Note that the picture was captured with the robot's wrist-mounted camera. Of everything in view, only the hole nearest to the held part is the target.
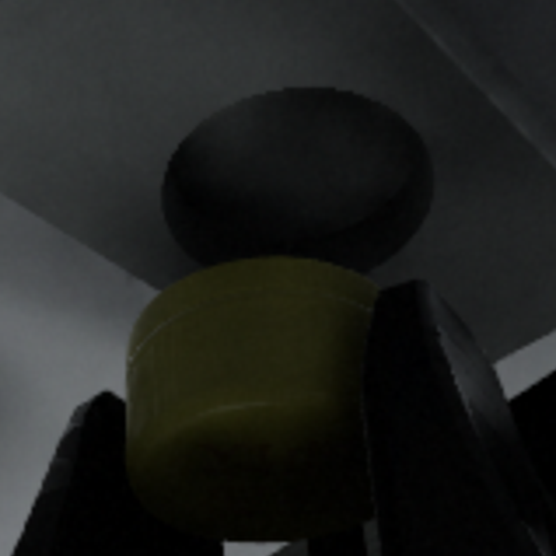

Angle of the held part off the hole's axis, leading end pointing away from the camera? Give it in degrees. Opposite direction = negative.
-1
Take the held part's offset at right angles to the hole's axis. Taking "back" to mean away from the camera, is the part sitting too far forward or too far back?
too far back
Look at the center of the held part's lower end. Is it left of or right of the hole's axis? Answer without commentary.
left
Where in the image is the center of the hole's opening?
(298,199)
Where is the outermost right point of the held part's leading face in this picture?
(406,336)
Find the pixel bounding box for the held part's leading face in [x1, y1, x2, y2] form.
[127, 255, 405, 425]
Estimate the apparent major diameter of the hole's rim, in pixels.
274 px
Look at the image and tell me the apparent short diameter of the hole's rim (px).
200 px
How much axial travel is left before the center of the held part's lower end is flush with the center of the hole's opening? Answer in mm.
21 mm
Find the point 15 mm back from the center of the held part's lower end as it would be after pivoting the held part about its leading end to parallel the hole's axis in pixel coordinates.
(276,466)
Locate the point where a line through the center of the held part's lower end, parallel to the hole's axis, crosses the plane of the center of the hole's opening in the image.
(257,218)
